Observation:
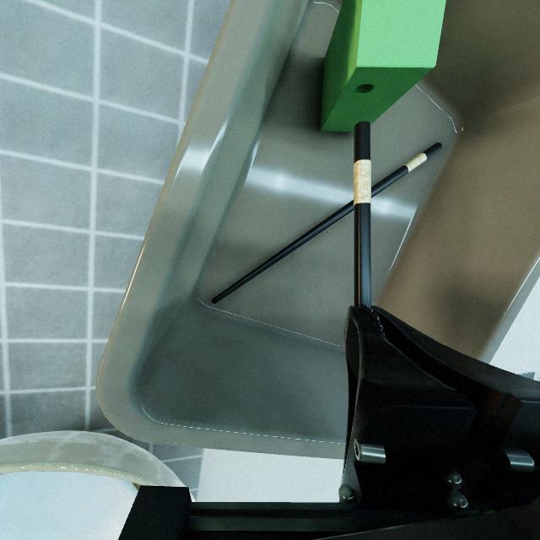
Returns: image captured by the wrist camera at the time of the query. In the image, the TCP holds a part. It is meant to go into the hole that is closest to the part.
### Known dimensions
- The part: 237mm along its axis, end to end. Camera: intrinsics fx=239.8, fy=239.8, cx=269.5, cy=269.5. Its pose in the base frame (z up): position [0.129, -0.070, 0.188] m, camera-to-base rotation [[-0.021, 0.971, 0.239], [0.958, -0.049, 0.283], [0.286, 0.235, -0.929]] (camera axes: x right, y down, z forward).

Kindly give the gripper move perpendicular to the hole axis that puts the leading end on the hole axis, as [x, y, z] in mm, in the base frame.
[0.0, 2.3, -4.4]

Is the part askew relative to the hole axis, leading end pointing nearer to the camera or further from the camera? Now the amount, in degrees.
13° further

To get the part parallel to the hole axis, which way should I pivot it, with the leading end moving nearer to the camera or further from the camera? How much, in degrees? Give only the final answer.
13° nearer

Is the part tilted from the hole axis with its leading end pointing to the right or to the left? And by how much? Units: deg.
6° left

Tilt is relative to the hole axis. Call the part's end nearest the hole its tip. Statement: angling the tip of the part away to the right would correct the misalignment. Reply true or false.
true

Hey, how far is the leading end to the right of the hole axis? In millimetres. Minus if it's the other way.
0.7

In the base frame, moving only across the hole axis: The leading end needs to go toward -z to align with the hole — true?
yes

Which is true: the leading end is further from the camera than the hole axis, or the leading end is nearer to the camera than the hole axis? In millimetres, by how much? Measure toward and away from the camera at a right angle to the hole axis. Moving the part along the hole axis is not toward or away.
4.9 mm nearer

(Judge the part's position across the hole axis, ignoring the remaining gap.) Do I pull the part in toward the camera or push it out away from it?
Push it out away from the camera, 4.9 mm.

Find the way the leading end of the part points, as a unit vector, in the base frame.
[-0.97, 0.04, -0.23]
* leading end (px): [362, 124]
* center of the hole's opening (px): [364, 88]
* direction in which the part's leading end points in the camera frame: [0.00, -1.00, 0.00]
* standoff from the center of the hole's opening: 17.4 mm
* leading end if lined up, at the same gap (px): [360, 128]
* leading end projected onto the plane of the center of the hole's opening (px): [366, 83]
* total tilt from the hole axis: 14°
